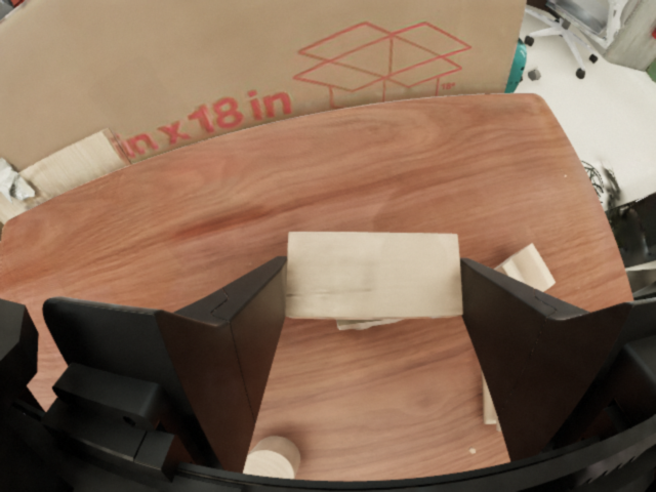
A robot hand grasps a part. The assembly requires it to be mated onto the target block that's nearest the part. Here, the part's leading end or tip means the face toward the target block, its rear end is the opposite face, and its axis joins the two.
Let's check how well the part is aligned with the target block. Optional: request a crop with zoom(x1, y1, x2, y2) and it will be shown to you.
zoom(290, 140, 510, 360)
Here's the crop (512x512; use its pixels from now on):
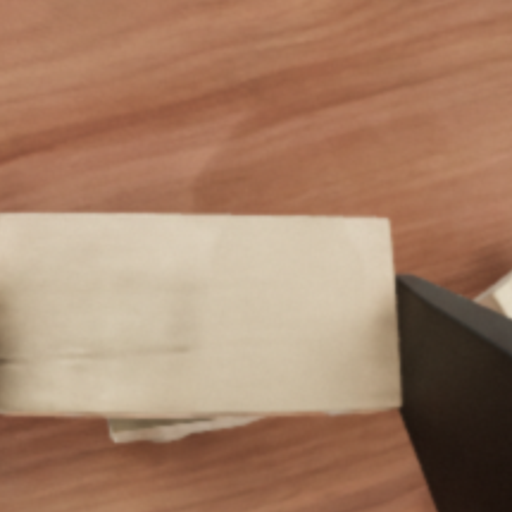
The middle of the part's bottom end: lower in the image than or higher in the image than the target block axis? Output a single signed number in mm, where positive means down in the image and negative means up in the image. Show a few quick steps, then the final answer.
Leading end at (191, 327), target block at (190, 333)
Gap along the axis ≈ 1.5 mm
Pushed straight on, it lands at (190, 329)
Its miss has a component of 4.3 px up in the image
Scale that way ≈ 6.01 px/mm
Offset = 4.3 / 6.01 = 0.7 mm
So: -0.7
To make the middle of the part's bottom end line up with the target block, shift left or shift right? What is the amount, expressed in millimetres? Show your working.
Leading end at (191, 327), target block at (190, 333)
Gap along the axis ≈ 1.5 mm
Pushed straight on, it lands at (190, 329)
Its miss has a component of 0.1 px left
Scale that way ≈ 6.05 px/mm
Offset = 0.1 / 6.05 = 0.0 mm
So: 0.0 mm
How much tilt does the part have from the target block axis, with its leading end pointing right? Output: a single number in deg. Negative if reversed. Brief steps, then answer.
Leading end at (191, 327)
10 mm back along its center line: (198, 316)
If it were straight, that would be at (198, 314)
The difference has a component of 0.2 px left
At about 6.64 px/mm, that's 0.2 / 6.64 = 0.0 mm
Its rear end leans asin(0.0 / 10) = 0° that way
So: 0
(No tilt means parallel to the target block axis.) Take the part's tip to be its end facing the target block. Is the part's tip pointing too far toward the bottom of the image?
No
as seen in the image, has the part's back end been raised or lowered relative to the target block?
it's been lowered.
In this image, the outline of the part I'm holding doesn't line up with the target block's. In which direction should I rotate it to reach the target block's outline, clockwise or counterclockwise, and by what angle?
Counterclockwise, 8°.
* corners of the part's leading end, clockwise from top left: (9, 238), (361, 242), (370, 413), (2, 415)
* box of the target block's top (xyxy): [87, 235, 294, 437]
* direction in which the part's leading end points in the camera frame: [0.03, 0.26, 0.96]
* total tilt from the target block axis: 2 degrees
